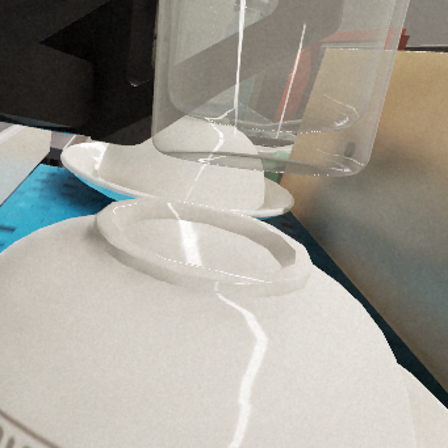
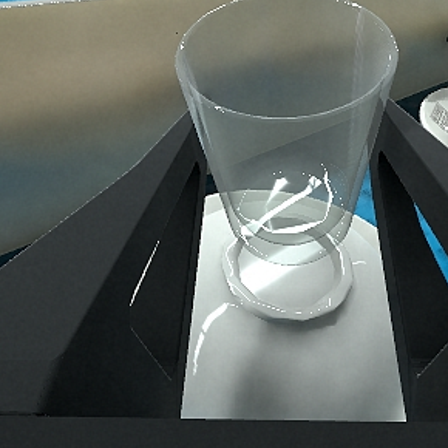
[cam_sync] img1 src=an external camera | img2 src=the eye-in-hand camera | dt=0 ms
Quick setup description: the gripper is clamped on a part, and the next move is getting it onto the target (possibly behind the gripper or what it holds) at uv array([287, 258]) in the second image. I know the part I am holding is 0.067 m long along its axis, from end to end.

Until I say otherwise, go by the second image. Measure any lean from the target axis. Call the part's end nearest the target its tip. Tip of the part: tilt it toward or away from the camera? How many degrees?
Toward, 13.0°
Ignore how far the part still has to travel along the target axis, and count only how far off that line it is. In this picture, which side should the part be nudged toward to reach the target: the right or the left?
It should be nudged toward the right.
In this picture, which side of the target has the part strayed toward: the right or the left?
It has strayed toward the left.
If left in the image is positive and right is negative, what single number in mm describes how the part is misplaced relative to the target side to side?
+2.5 mm
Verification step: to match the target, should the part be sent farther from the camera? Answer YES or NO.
NO
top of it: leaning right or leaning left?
left
